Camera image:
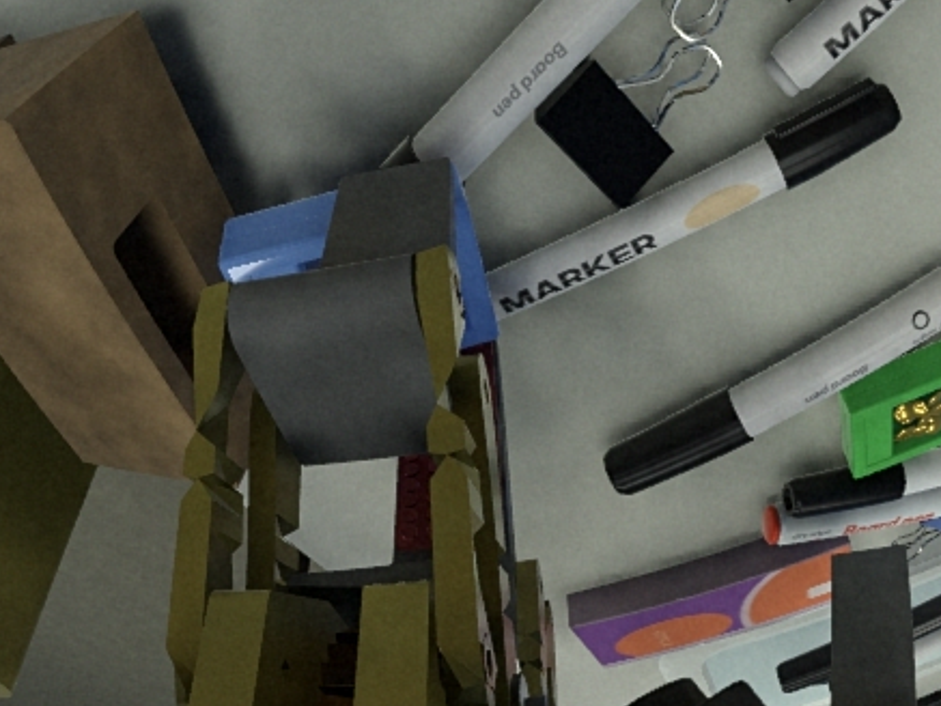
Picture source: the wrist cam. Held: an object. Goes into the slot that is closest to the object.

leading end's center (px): (252, 309)
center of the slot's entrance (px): (179, 299)
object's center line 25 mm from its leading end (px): (355, 283)
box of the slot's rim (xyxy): [109, 191, 238, 399]
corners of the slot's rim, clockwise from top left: (156, 191), (238, 341), (204, 399), (109, 247)
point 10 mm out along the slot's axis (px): (215, 299)
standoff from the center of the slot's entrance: 7 mm
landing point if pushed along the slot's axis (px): (229, 309)
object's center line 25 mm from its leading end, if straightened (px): (346, 308)
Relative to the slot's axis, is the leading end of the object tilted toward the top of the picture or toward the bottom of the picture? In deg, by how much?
13° down
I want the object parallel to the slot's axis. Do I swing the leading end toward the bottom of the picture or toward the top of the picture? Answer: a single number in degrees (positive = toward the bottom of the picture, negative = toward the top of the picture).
-13
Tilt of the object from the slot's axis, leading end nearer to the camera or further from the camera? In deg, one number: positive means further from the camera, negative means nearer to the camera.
-19
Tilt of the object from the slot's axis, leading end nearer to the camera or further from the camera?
nearer
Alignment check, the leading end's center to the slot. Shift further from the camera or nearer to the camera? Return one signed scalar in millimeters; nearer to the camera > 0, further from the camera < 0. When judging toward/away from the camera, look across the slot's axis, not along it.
19
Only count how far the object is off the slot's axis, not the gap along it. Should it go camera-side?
Yes.
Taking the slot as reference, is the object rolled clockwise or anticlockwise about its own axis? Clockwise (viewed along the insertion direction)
anticlockwise
